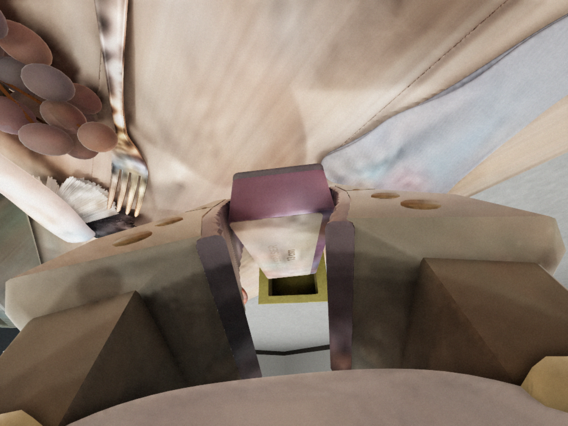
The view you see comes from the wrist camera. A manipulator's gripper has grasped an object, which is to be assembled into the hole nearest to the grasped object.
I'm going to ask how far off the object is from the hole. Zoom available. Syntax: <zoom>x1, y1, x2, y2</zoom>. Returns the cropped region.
<zoom>220, 170, 380, 330</zoom>
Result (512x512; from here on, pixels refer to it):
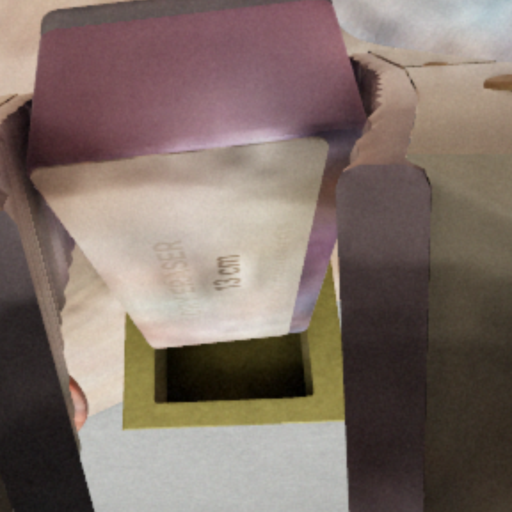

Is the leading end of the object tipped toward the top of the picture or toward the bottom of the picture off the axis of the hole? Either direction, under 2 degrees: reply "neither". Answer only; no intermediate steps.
Down

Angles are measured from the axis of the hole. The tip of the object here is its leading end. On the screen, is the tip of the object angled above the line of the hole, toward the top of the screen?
No

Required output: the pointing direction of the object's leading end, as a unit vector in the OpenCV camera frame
[0.07, 0.53, 0.84]

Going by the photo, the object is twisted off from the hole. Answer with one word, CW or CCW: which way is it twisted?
CCW

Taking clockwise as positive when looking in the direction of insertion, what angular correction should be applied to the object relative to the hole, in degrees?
3°

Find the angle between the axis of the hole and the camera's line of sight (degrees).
6 degrees

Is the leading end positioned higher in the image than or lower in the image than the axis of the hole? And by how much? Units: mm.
Higher, 16 mm

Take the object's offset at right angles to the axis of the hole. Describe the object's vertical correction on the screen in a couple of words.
Move it down

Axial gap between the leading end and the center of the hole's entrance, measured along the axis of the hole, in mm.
Can't tell exactly when looking along the axis: probably 10 to 33 mm. A look from the side would settle it.

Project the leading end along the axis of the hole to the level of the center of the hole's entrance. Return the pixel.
[226, 299]

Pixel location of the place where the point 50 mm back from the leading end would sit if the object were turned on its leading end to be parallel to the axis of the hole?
[215, 258]

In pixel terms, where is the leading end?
[224, 292]

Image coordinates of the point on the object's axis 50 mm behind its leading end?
[216, 239]

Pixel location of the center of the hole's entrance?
[230, 343]
